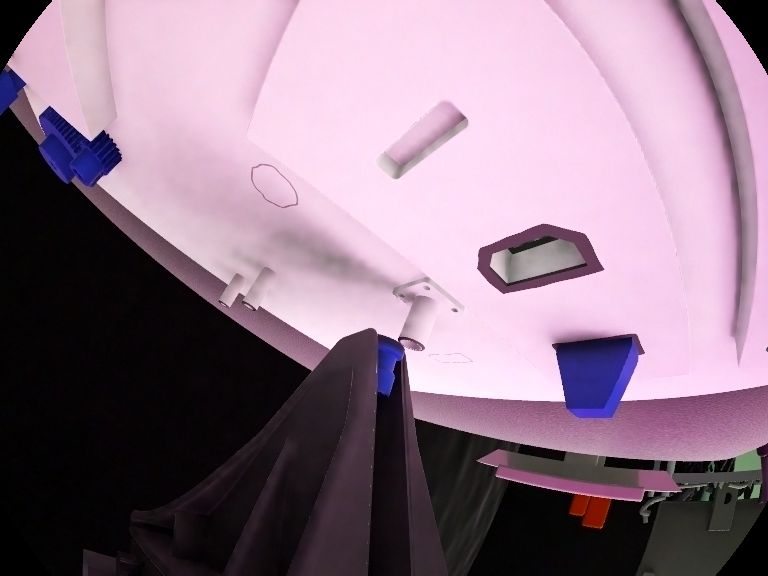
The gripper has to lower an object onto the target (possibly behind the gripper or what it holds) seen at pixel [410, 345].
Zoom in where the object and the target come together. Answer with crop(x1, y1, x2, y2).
crop(320, 280, 460, 420)
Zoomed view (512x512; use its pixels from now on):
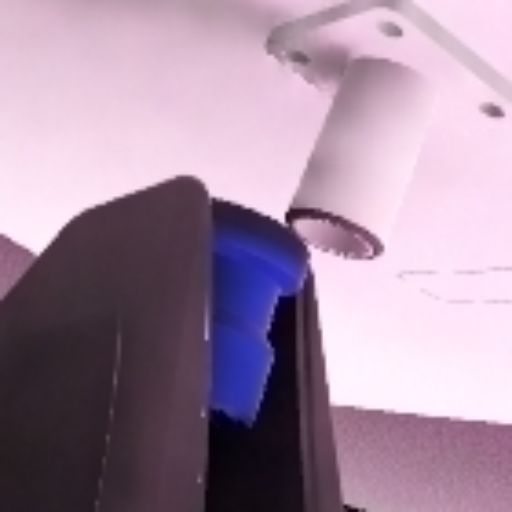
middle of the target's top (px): (331, 238)
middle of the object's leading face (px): (229, 228)
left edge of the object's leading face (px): (146, 201)
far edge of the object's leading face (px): (223, 251)
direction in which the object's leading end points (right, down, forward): [0.29, -0.84, 0.46]
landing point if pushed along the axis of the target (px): (241, 200)
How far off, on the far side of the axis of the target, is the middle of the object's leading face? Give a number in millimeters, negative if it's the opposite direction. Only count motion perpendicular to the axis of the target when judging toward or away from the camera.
-0.3
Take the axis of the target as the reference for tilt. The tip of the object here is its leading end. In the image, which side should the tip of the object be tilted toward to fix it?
Right
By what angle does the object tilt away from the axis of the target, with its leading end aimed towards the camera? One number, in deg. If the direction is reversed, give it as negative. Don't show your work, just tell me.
-1
